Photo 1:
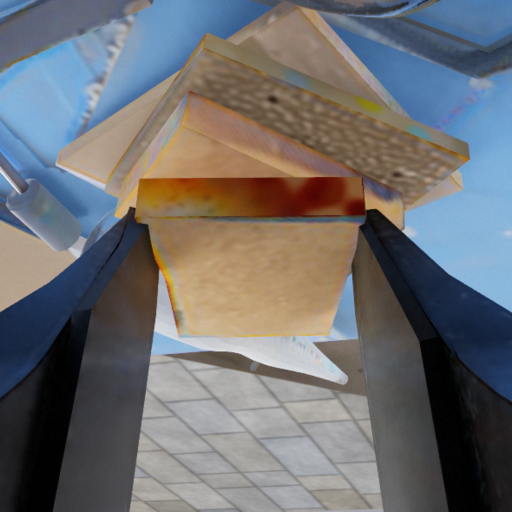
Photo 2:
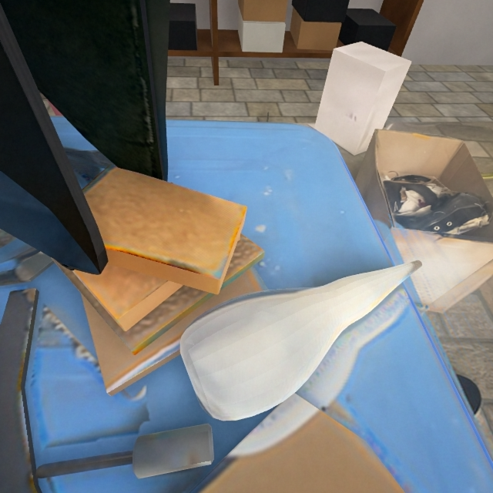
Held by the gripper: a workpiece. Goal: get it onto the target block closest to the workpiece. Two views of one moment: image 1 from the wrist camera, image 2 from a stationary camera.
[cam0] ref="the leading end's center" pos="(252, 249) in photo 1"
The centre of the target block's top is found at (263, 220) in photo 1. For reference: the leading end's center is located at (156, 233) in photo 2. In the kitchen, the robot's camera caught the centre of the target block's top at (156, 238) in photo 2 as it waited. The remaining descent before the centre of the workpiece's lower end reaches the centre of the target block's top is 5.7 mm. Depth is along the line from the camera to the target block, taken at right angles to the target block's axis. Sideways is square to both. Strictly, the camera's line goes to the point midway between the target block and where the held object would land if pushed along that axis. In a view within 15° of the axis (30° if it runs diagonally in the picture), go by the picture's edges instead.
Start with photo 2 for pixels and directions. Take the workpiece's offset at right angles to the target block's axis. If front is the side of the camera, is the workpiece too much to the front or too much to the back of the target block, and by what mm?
Too much to the front, 3 mm.
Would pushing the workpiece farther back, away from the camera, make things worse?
No
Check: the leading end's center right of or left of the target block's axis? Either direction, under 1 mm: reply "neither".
neither
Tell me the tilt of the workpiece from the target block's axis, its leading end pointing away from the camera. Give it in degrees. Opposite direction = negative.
-2
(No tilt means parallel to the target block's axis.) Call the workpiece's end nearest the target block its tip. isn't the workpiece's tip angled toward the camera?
yes
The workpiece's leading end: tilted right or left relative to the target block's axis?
Left
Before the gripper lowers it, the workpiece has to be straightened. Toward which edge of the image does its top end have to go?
Left
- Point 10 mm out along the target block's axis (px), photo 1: (259, 262)
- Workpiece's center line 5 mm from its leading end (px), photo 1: (252, 271)
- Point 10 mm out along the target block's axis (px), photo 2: (150, 219)
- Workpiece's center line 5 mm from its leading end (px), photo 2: (155, 222)
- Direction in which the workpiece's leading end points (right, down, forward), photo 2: [-0.14, 0.67, 0.73]
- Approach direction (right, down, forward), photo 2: [-0.05, 0.63, 0.78]
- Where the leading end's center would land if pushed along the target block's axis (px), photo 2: (159, 243)
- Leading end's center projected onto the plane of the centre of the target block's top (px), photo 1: (255, 225)
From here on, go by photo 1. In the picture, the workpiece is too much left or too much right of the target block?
Too much left
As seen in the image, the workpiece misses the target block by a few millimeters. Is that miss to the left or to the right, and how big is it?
To the left, 2 mm
